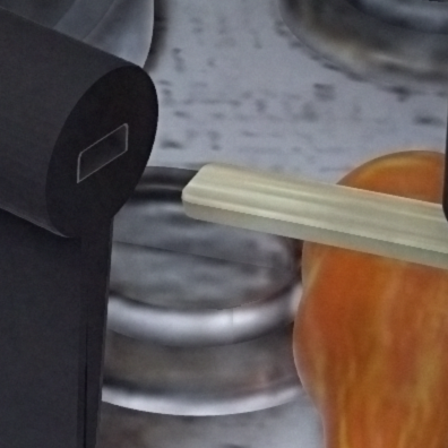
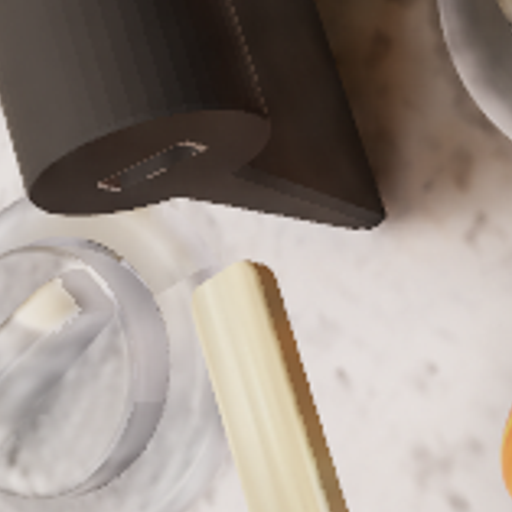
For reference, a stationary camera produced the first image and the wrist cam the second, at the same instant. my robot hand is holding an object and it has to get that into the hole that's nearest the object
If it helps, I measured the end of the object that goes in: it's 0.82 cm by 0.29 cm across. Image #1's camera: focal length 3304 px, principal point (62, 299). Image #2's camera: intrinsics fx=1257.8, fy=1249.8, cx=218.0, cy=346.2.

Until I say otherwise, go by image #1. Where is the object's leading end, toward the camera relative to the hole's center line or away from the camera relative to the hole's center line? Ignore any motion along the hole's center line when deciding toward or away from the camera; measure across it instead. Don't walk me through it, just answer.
Away
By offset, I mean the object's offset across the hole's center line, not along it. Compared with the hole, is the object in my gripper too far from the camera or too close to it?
It's too far from the camera.
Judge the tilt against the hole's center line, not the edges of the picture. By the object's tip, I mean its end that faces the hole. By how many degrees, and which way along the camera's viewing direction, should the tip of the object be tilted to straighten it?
3° toward the camera
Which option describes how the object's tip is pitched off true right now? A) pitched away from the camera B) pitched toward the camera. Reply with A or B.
A
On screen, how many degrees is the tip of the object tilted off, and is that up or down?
11°, down
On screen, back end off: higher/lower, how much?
Higher, 11°
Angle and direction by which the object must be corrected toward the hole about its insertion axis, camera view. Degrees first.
10° clockwise
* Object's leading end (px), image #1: (195, 187)
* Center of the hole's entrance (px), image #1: (102, 152)
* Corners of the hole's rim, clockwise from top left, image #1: (80, 154), (126, 123), (125, 150), (79, 181)
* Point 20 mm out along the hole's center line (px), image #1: (234, 211)
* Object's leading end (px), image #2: (226, 277)
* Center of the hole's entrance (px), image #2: (151, 166)
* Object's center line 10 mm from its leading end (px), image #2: (256, 378)
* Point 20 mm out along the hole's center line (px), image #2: (213, 374)
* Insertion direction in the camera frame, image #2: [-0.28, -0.94, 0.18]
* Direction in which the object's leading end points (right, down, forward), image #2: [-0.25, -0.89, 0.38]
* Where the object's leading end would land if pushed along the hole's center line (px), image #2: (188, 155)
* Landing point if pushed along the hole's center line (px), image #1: (118, 152)
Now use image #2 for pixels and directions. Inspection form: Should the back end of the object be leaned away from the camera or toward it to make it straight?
The back end should be leaned 12° away from the camera.
